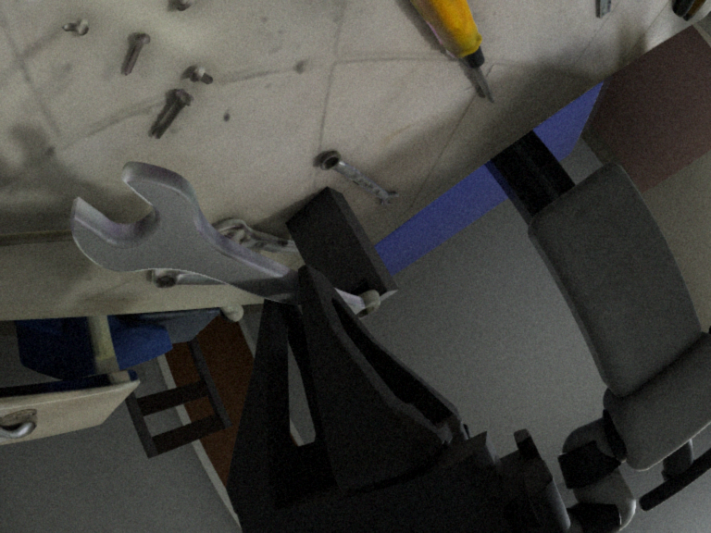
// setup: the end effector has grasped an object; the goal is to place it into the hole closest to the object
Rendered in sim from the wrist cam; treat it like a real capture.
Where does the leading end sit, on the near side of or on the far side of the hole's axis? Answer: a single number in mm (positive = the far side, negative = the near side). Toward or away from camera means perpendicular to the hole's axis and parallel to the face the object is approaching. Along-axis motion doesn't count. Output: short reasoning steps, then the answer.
Leading end at (368, 309), hole at (353, 293)
Gap along the axis ≈ 6.6 mm
Pushed straight in, it lands at (373, 308)
Its miss has a component of 16.9 px to the near side
Scale that way ≈ 1.41 px/mm
Offset = 16.9 / 1.41 = 12.0 mm
So: -12.0
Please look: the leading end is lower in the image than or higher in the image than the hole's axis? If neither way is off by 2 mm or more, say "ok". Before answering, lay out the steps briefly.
Leading end at (368, 309), hole at (353, 293)
Gap along the axis ≈ 6.6 mm
Pushed straight in, it lands at (373, 308)
Its miss has a component of 18.1 px toward the bottom of the picture
Scale that way ≈ 1.56 px/mm
Offset = 18.1 / 1.56 = 11.6 mm
So: lower
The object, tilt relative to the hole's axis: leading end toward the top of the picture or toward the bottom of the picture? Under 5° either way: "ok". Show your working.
Leading end at (368, 309)
50 mm back along its center line: (330, 294)
If it were straight, that would be at (324, 319)
The difference has a component of 24.2 px toward the top of the picture
At about 2.14 px/mm, that's 24.2 / 2.14 = 11.3 mm
Its rear end leans asin(11.3 / 50) = 13° that way, so its leading end points toward the bottom of the picture
So: down
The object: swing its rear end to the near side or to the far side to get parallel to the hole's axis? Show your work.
Leading end at (368, 309)
50 mm back along its center line: (330, 294)
If it were straight, that would be at (324, 319)
The difference has a component of 7.7 px to the near side
At about 1.81 px/mm, that's 7.7 / 1.81 = 4.3 mm
Its rear end leans asin(4.3 / 50) = 5° that way, so its leading end points to the far side
So: far side
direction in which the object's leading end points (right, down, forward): [0.40, 0.27, 0.88]
